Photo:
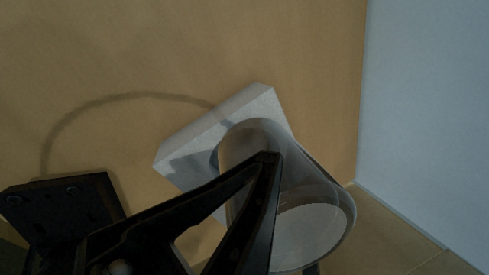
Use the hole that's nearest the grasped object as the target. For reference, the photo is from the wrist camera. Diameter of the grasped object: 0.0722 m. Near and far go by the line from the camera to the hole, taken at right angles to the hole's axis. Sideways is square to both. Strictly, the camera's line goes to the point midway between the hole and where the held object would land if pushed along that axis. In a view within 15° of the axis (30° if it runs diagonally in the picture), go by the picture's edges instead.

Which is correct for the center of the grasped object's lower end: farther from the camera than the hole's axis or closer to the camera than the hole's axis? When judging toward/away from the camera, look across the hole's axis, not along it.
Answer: closer
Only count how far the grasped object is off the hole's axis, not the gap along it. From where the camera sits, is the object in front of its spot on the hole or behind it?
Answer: in front
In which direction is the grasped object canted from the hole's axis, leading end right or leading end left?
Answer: right
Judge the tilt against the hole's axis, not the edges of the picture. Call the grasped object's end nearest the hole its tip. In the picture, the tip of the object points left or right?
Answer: right
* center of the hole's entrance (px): (246, 162)
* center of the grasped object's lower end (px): (255, 152)
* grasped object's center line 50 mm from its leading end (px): (273, 189)
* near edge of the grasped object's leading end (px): (237, 122)
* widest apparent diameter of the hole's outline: 75 px
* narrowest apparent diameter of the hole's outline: 59 px
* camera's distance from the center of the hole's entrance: 16.1 cm
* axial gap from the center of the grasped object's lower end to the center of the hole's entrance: 0.0043 m
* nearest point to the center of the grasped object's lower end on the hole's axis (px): (248, 164)
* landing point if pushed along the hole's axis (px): (253, 150)
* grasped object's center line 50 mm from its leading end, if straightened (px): (280, 188)
